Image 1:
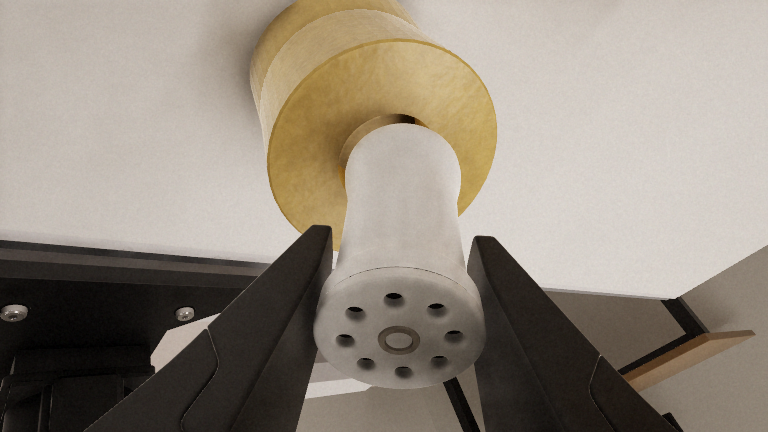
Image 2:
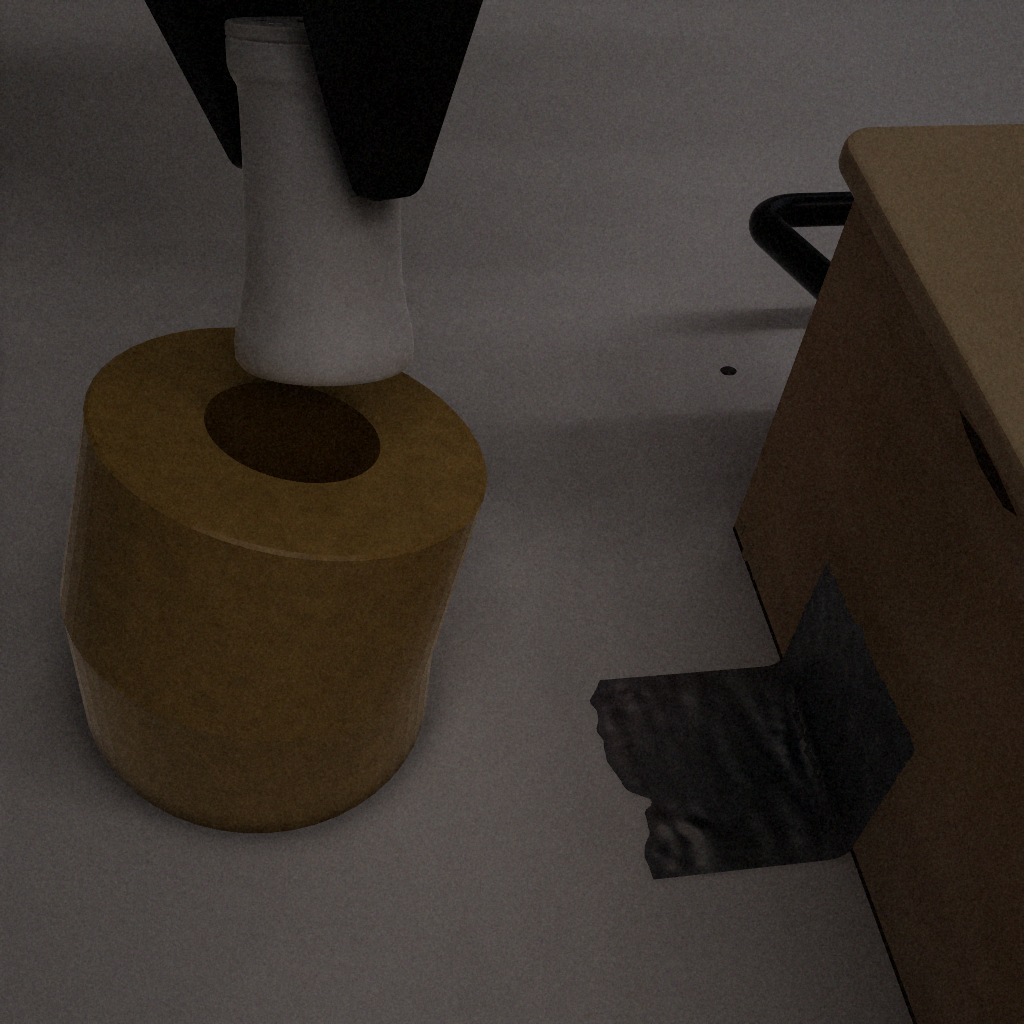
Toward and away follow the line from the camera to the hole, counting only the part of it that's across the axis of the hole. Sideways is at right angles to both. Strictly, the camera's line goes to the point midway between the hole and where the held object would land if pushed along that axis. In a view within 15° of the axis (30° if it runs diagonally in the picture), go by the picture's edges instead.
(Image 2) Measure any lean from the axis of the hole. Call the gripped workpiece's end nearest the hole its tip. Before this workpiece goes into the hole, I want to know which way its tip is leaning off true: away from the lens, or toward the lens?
Toward the lens

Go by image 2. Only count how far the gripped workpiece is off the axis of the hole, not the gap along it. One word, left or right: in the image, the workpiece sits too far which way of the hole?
right

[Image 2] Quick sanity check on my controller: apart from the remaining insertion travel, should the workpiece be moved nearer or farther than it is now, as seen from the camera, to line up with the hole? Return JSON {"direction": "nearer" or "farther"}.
{"direction": "nearer"}

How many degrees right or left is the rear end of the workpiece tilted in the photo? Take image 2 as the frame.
13° left.
